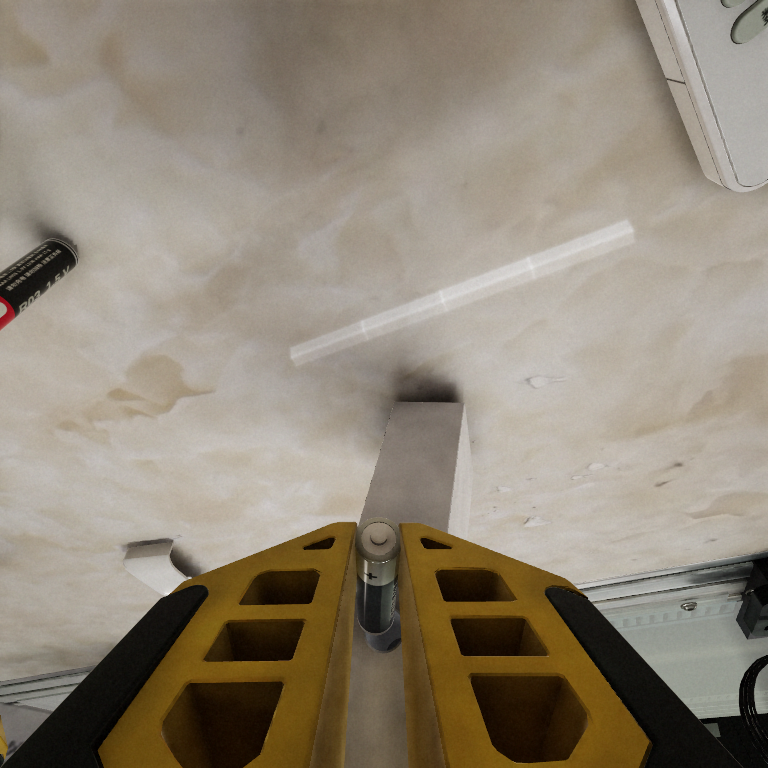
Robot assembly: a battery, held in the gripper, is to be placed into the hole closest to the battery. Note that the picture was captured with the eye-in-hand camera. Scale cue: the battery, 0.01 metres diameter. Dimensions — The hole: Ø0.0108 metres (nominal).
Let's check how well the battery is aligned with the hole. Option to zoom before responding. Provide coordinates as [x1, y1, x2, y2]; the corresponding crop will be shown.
[290, 540, 430, 680]
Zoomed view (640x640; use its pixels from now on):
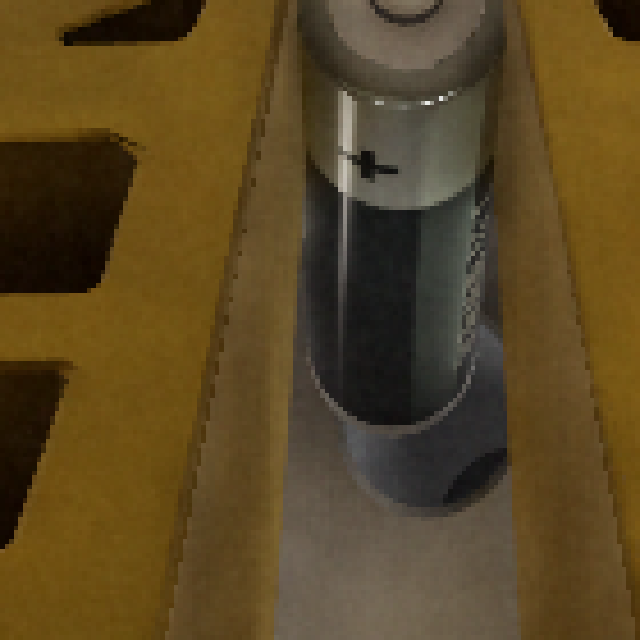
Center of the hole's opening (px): x=431, y=405
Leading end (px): x=392, y=349
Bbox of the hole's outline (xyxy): [344, 309, 518, 507]
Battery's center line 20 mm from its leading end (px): x=397, y=207
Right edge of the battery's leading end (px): x=475, y=350
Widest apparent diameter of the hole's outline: 200 px
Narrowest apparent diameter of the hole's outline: 173 px
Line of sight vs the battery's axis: 19 degrees
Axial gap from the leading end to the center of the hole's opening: 3.7 mm
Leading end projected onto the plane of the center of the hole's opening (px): x=405, y=370

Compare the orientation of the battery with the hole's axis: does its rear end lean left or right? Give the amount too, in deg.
14 degrees right

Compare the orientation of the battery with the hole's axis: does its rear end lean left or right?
Right

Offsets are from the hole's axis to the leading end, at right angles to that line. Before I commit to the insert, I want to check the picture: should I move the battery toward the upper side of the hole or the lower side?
Move it toward the lower side in the picture.

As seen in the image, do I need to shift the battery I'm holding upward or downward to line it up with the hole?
downward

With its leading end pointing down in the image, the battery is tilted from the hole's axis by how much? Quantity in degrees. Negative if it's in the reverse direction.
0
